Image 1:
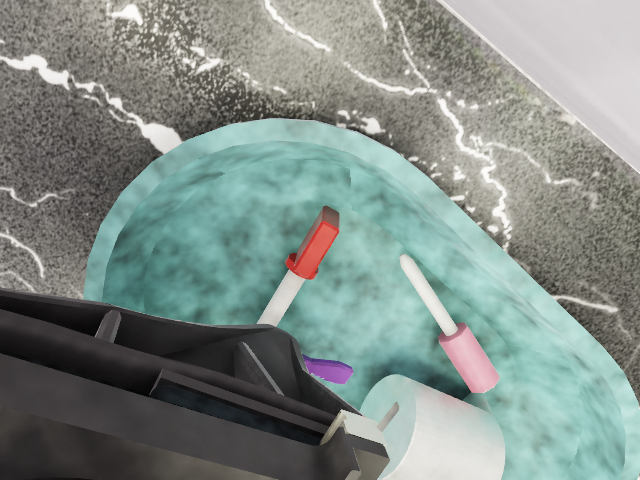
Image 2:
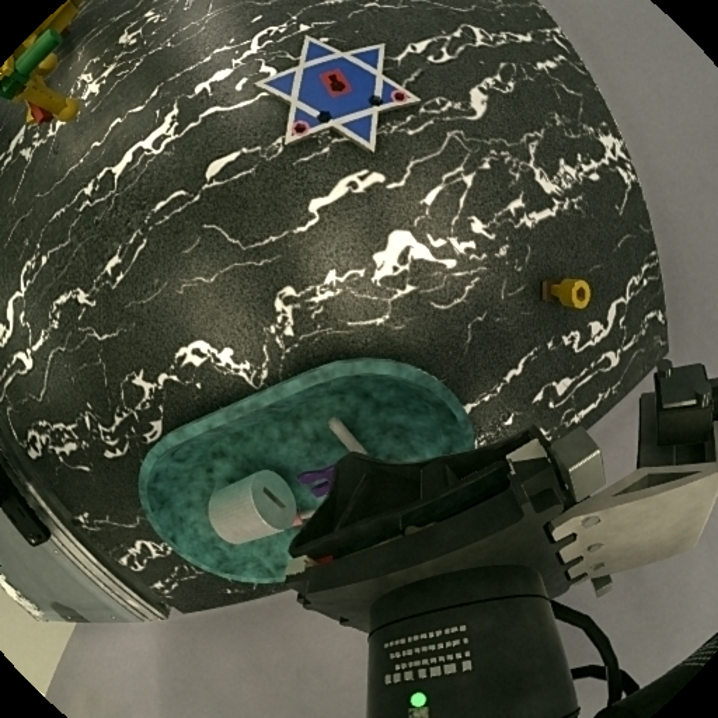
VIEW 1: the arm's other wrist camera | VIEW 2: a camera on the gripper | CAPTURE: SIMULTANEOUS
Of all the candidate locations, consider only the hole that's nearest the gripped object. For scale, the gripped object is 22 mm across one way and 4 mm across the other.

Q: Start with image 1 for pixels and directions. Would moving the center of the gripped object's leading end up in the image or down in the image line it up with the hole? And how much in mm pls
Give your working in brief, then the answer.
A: Leading end at [339, 390], hole at [382, 424]
Gap along the axis ≈ 22.6 mm
Pushed straight in, it lands at [384, 408]
Its miss has a component of 16.2 px up in the image
Scale that way ≈ 2.54 px/mm
Offset = 16.2 / 2.54 = 6.4 mm
Final answer: 6.4 mm down
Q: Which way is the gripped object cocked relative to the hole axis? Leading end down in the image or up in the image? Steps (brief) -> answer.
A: Leading end at [339, 390]
10 mm back along its center line: [318, 381]
If it were straight, that would be at [318, 382]
The difference has a component of 0.9 px up in the image
At about 2.64 px/mm, that's 0.9 / 2.64 = 0.3 mm
Its back end leans asin(0.3 / 10) = 2° that way, so its leading end points down in the image
Final answer: down
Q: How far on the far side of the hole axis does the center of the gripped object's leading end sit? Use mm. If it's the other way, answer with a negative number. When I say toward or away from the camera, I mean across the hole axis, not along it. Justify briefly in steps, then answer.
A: Image 1: leading end at [339, 390], hole at [382, 424]
Image 2: leading end at [306, 487], hole at [275, 499]
Let g be the gap along the axis, d the offset away from image 1's camera, and s the offset downward in image 1
s ≈ -6.4 mm
In image 1 it looks 20.1 mm out along the axis: 0.84 g + 0.55 d + 0.01 s = 20.1
In image 2 it looks 0.4 mm across the axis (down is positive): -0.93 d - 0.38 s = 0.4
Solving: g = 22.6 mm, d = 2.2 mm
Final answer: 2.2
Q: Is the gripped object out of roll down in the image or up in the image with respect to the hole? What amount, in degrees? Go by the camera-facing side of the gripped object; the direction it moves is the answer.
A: 3° up
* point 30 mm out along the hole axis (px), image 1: [320, 401]
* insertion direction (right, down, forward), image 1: [0.84, 0.43, 0.33]
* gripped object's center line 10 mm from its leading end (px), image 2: [319, 482]
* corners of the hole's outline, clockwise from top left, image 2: [264, 485], [287, 507], [285, 512], [262, 491]
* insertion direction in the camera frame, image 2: [-0.83, 0.50, 0.24]
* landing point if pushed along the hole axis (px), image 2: [281, 497]
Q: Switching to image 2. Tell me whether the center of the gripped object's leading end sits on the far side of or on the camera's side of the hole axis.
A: far side
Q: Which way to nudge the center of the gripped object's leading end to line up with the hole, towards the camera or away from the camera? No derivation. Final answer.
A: towards
